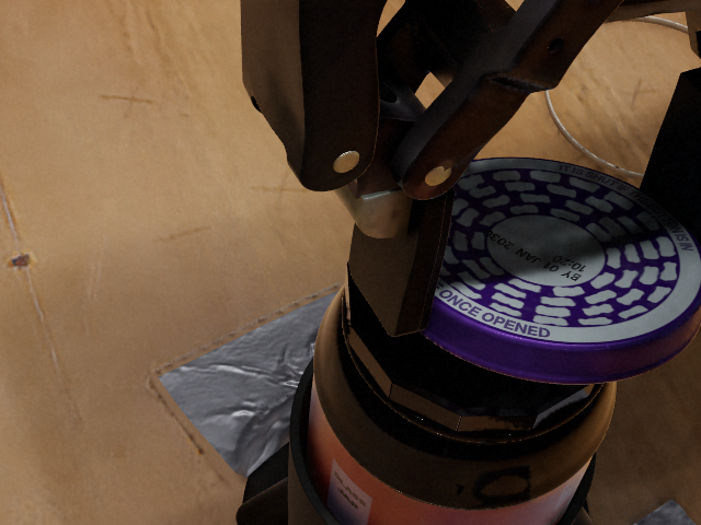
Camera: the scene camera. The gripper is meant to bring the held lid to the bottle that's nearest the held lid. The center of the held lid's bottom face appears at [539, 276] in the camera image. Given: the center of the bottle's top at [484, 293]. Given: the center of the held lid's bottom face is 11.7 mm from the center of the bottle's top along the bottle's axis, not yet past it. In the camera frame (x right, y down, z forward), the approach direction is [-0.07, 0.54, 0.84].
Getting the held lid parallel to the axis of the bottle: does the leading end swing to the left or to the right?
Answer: left
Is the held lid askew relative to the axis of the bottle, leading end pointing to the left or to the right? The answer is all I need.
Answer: right
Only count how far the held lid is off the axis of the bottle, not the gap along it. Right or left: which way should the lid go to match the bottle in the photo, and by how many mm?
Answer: Left, 10 mm
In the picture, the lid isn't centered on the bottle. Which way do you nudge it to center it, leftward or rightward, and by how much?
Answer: Leftward, 10 mm
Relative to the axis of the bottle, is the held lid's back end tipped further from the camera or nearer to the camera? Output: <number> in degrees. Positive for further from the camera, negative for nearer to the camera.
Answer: 19.6
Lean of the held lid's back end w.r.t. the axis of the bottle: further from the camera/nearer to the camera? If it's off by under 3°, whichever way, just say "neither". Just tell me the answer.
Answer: further
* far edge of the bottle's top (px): [520, 187]
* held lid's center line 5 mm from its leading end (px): [544, 257]
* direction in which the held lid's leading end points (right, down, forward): [-0.08, 0.80, 0.60]
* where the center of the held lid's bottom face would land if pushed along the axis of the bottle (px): [529, 305]
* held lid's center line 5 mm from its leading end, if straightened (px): [544, 263]
